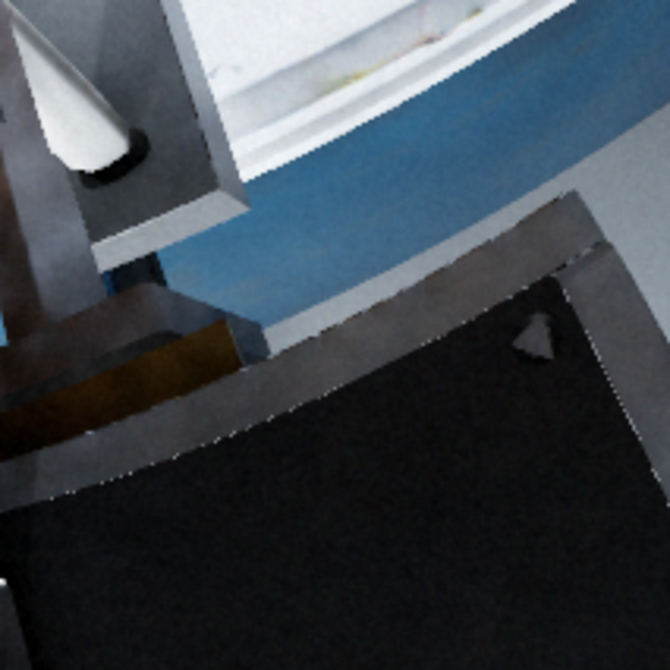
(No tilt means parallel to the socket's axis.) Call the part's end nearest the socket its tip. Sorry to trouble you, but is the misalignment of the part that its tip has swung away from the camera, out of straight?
No
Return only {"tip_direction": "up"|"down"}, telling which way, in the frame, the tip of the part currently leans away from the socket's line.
{"tip_direction": "down"}
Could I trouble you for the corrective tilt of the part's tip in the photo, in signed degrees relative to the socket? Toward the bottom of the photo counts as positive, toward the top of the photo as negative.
-10.6°
